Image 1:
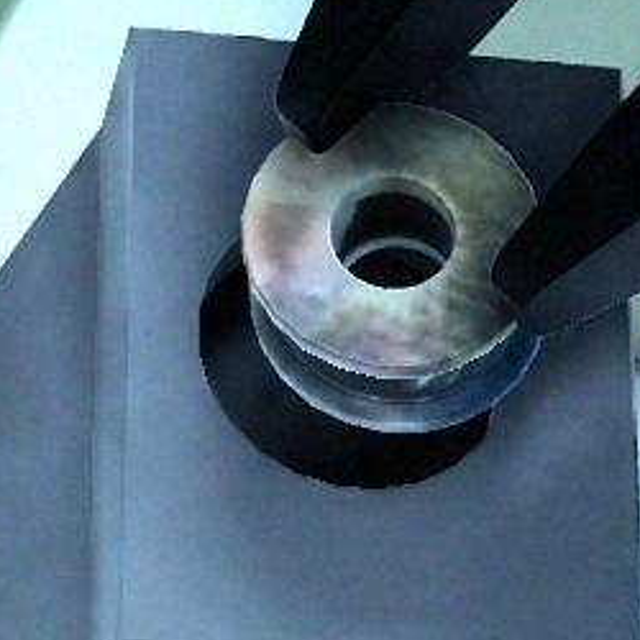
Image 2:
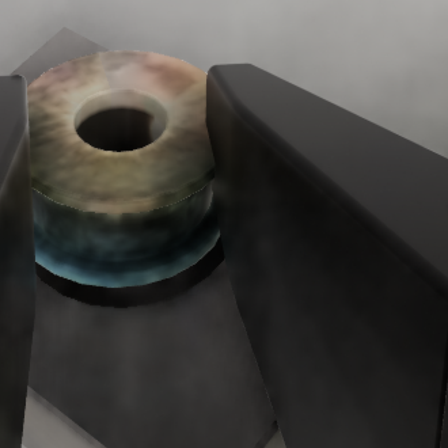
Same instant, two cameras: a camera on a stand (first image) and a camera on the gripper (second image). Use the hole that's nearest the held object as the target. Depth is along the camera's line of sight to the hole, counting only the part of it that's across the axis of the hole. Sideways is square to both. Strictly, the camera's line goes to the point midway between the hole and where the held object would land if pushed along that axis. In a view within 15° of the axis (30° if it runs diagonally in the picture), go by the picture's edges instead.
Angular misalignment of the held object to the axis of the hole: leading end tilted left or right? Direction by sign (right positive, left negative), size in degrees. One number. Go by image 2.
-6
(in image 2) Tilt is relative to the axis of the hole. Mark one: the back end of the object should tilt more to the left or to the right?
left
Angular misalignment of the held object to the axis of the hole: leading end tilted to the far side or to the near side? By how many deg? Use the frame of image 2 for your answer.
Near side, 5 degrees
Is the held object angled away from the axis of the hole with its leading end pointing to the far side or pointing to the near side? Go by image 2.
Near side
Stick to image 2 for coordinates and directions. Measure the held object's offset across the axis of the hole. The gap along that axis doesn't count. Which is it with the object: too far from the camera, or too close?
Too close to the camera, 3 mm.
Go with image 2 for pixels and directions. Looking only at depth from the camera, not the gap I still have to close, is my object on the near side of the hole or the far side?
It's on the near side.
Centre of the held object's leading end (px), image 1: (396, 300)
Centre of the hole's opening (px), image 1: (354, 343)
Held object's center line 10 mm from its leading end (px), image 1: (404, 240)
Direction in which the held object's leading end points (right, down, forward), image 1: [0.04, 0.45, 0.89]
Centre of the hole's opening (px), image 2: (128, 210)
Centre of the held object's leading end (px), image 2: (118, 203)
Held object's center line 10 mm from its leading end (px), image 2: (113, 132)
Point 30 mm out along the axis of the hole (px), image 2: (82, 7)
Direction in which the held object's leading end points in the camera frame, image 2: [0.09, 0.80, 0.59]
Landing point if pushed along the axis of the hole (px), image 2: (125, 232)
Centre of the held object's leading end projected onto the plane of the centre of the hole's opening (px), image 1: (384, 327)
